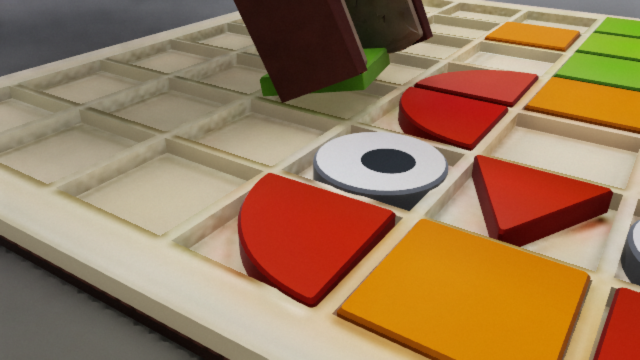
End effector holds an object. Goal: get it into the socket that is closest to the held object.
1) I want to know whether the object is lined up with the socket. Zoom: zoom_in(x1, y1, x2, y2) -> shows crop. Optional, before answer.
zoom_in(200, 0, 440, 240)
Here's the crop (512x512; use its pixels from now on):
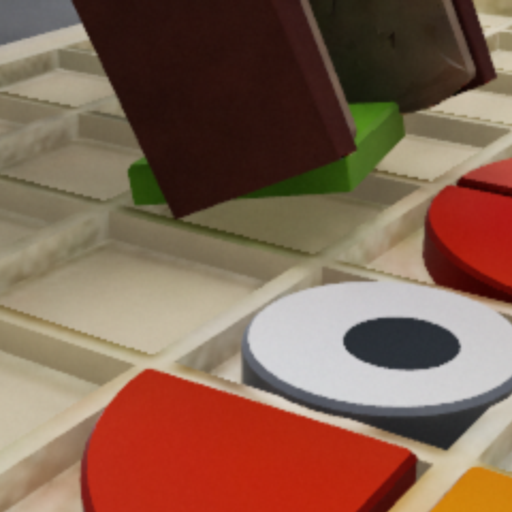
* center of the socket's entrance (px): (275, 195)
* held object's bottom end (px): (275, 168)
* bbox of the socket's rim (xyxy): [119, 147, 423, 254]
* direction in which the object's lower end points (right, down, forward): [0.15, 0.91, 0.38]
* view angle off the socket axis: 70 degrees
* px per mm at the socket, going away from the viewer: 2.9
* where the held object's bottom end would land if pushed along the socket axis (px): (274, 196)
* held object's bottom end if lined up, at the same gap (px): (275, 167)

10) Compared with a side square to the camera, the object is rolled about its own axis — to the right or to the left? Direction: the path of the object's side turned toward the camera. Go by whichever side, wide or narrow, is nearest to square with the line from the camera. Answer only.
left

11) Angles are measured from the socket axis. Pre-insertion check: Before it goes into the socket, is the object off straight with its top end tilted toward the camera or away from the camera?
Its top end is tilted 6° away from the camera.

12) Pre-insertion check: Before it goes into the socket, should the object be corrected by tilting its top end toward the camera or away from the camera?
Its top end should be tilted 6° toward the camera.

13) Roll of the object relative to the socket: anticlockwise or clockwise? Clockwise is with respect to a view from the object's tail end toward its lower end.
anticlockwise

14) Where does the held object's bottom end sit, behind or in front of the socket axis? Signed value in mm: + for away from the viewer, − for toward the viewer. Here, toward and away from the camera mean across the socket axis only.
0

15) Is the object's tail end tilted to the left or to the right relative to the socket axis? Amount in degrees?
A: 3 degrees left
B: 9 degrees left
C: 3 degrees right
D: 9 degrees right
B
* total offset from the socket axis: 0 mm
